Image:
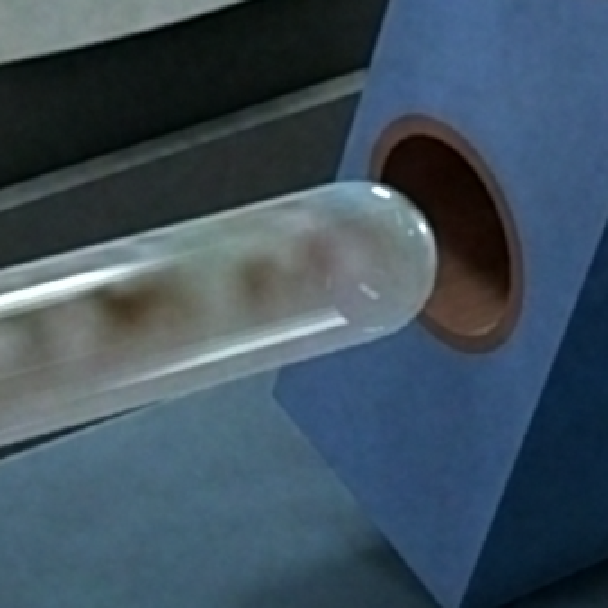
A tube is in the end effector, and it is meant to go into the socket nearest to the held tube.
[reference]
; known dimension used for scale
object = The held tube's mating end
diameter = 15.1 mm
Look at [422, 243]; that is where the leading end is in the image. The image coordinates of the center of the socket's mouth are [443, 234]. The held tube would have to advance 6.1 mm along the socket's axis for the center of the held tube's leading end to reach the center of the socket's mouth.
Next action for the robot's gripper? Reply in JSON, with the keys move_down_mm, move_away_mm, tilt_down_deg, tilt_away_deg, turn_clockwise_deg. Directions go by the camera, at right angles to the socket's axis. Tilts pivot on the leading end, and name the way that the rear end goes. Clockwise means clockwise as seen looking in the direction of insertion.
{"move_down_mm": 0.0, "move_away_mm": 5.2, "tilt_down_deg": 5, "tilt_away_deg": -2, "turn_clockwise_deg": 0}
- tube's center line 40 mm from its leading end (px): [57, 342]
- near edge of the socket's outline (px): [500, 213]
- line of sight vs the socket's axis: 56.6 degrees
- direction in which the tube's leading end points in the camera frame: [0.87, -0.22, 0.44]
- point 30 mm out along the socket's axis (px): [192, 328]
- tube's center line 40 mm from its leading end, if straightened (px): [73, 373]
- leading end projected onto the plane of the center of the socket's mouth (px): [471, 224]
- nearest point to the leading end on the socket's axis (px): [394, 253]
